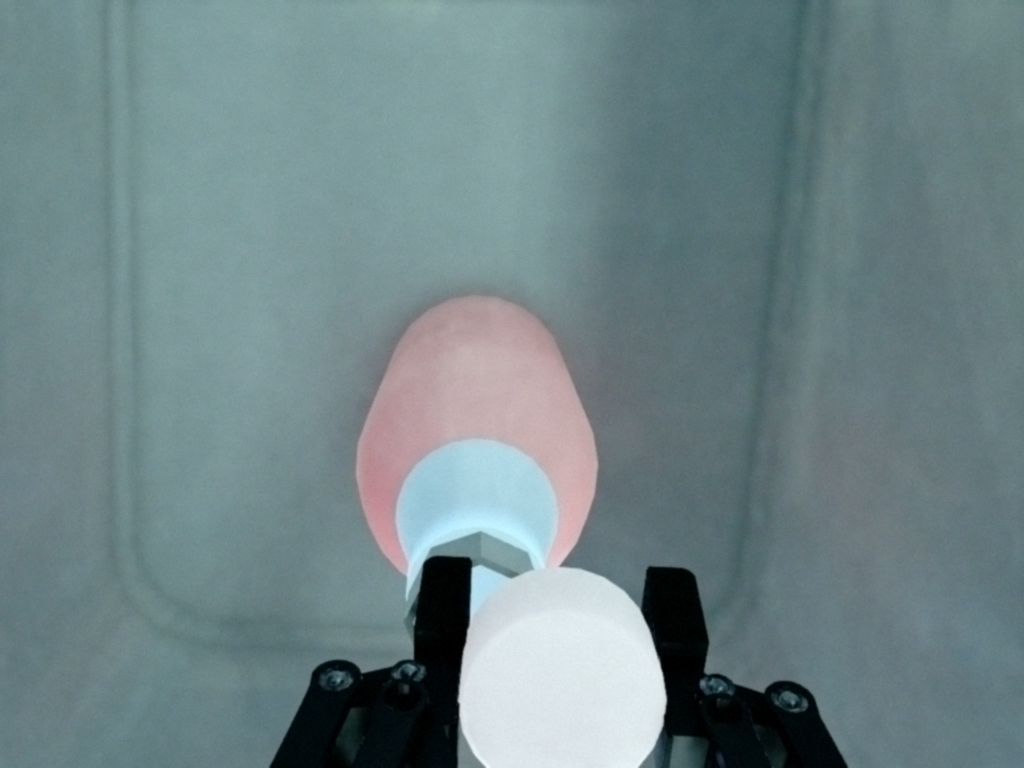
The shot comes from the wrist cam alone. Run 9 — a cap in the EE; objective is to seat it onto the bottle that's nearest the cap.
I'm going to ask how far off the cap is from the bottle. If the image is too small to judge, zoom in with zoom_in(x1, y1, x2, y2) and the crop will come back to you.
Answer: zoom_in(240, 208, 800, 768)
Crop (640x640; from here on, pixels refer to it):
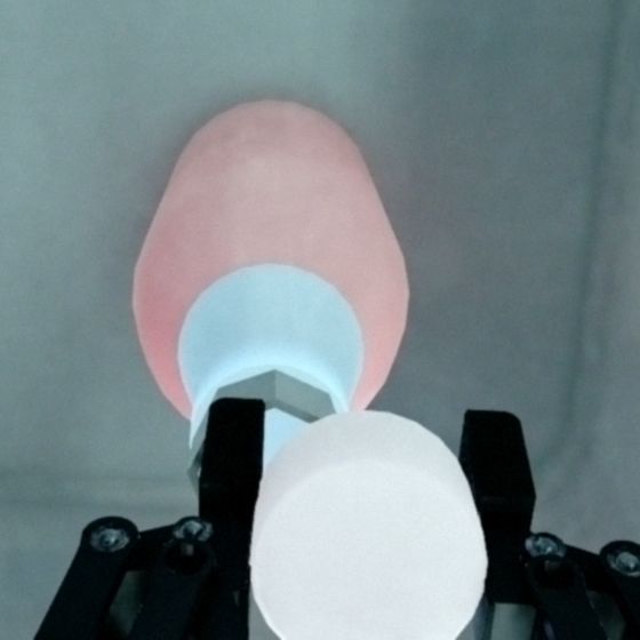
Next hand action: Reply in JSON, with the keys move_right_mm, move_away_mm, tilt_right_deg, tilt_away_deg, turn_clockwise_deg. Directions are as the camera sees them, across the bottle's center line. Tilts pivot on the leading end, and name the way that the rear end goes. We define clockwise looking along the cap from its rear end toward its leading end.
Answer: {"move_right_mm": -12.9, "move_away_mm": 0.4, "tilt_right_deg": 2, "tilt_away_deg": 1, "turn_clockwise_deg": 0}
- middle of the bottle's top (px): (270, 477)
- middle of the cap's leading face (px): (363, 513)
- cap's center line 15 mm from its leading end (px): (368, 565)
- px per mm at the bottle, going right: 6.7
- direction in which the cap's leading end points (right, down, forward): [0.00, -0.19, 0.98]
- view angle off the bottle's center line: 24.5 degrees
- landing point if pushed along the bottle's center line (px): (356, 467)
